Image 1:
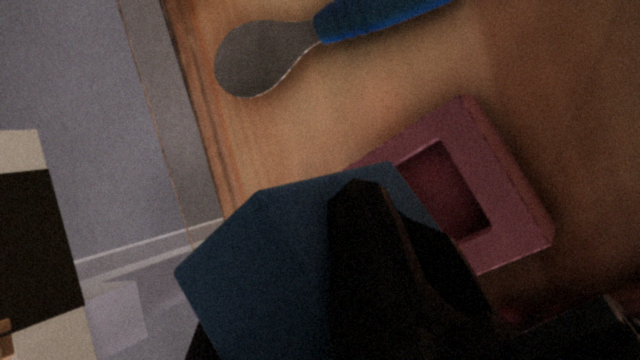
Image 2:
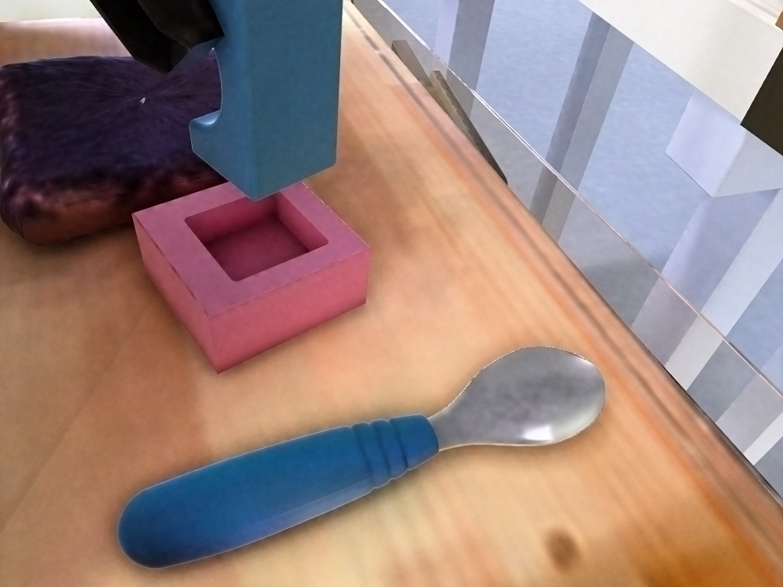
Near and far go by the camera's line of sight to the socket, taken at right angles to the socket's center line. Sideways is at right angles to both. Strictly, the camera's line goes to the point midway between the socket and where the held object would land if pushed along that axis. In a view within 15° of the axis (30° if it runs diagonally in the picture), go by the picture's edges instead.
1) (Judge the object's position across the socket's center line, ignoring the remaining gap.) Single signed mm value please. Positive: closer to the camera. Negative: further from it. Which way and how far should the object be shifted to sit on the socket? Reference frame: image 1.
4.7
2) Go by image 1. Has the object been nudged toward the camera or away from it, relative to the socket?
Away from it
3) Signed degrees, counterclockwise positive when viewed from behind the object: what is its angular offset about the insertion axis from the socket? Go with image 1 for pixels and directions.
+7
